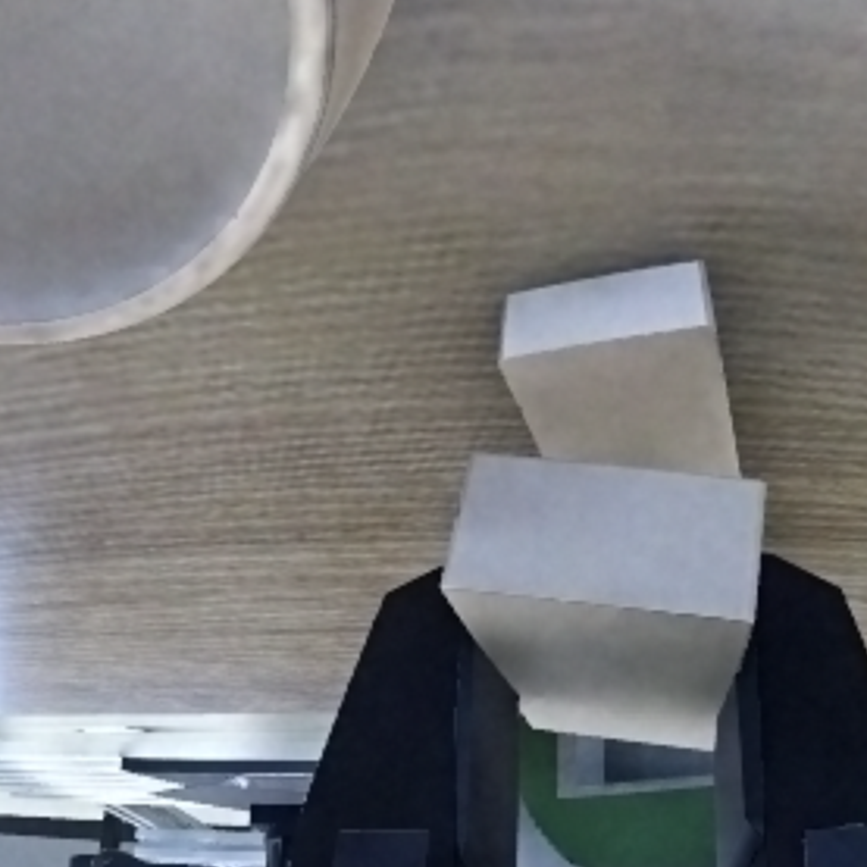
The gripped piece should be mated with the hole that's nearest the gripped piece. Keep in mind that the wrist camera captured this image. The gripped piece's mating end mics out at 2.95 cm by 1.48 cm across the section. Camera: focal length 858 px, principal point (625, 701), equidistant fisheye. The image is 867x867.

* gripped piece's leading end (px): (629, 695)
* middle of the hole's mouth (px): (658, 736)
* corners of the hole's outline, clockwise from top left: (576, 702), (740, 684), (746, 771), (577, 786)
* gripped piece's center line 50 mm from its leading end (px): (608, 572)
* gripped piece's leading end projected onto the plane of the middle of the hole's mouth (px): (656, 736)
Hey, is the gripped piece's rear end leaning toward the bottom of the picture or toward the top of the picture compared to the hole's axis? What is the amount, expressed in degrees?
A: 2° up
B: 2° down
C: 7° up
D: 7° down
D
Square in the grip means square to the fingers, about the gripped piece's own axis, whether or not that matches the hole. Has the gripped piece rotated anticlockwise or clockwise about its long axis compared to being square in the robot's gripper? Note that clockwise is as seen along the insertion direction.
clockwise
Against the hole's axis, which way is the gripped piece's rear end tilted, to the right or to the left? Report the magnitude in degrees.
right, 11°
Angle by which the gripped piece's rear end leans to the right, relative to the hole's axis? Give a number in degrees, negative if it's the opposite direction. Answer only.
11
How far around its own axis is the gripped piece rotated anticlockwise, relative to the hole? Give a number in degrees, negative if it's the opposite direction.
-10
